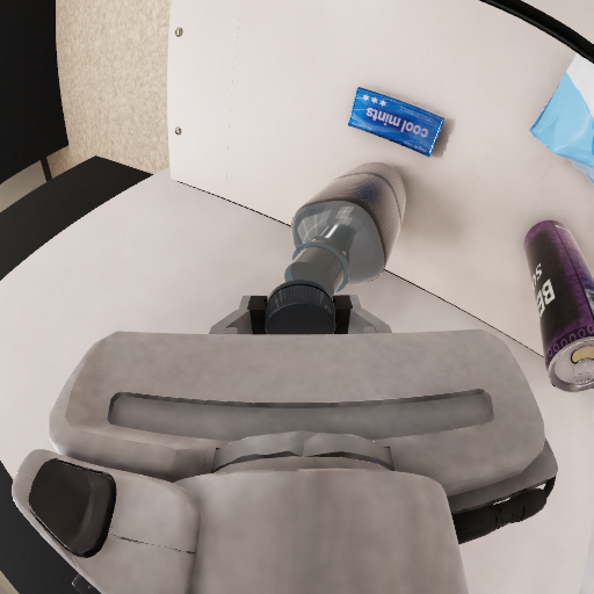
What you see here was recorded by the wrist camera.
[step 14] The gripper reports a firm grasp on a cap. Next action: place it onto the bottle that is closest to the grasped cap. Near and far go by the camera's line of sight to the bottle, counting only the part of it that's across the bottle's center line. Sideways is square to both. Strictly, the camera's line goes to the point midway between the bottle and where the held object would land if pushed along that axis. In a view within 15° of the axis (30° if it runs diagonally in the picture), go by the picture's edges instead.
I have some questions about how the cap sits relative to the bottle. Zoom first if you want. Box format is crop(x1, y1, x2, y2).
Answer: crop(260, 260, 380, 380)
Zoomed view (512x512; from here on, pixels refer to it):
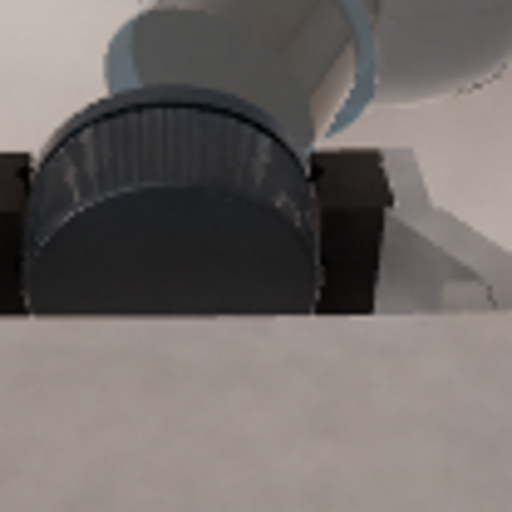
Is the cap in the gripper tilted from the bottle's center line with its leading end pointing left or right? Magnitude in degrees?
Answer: 22 degrees left
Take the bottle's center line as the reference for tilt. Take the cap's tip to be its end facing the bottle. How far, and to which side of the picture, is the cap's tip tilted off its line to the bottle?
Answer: 22° to the left
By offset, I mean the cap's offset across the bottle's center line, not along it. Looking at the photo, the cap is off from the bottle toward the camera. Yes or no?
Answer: No
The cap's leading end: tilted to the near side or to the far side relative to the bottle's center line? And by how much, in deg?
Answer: 16 degrees to the far side
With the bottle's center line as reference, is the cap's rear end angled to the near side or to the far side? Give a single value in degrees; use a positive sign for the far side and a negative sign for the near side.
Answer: -16
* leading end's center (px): [170, 199]
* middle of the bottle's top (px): [206, 105]
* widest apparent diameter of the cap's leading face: 282 px
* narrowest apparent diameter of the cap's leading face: 213 px
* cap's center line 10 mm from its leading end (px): [171, 249]
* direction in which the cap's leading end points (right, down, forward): [0.00, -0.63, 0.77]
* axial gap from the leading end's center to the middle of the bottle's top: 12.1 mm
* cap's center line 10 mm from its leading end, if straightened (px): [137, 248]
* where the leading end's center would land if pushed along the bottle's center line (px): [208, 145]
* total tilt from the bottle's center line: 27 degrees
